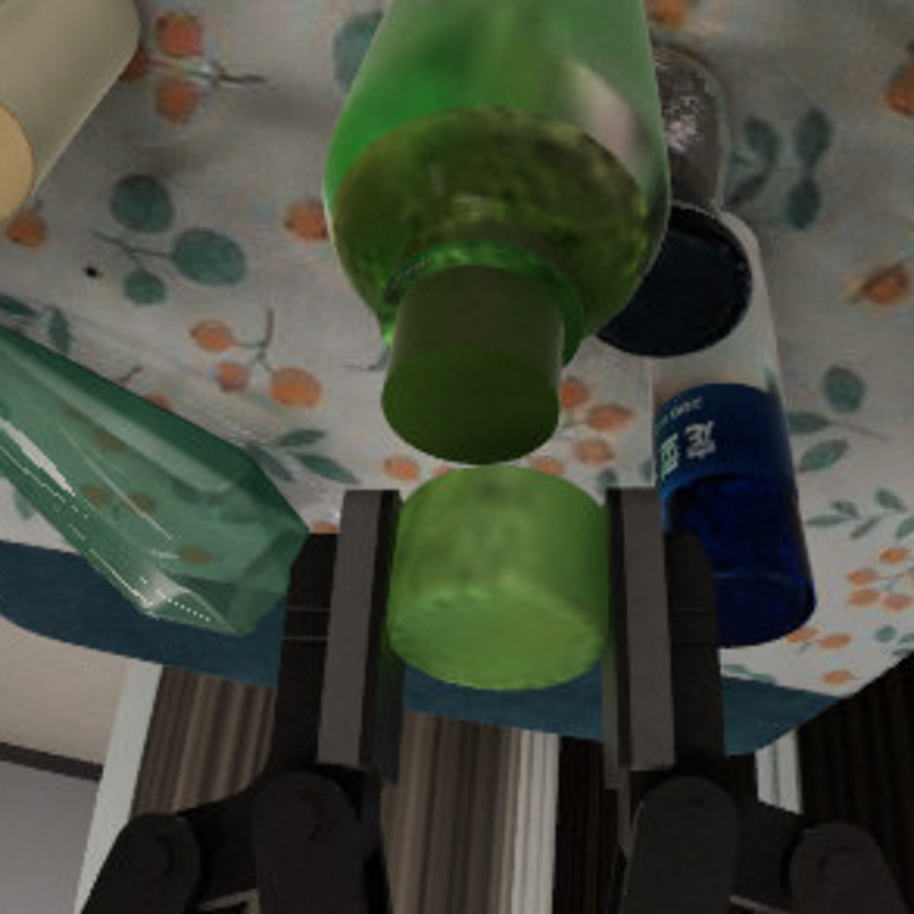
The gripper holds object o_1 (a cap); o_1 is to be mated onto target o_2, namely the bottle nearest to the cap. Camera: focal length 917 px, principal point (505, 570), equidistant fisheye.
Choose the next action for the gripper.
Shift the cap 6.3 mm left and 4.6 mm towards the camera. Then push it straight on.
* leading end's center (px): (503, 530)
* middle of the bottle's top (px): (470, 409)
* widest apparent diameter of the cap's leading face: 211 px
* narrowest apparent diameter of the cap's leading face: 122 px
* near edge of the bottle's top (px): (474, 345)
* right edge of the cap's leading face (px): (608, 540)
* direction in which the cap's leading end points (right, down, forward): [0.06, -0.84, 0.54]
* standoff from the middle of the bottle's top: 17.4 mm
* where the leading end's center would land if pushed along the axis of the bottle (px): (511, 433)
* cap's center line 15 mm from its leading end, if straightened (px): (496, 627)
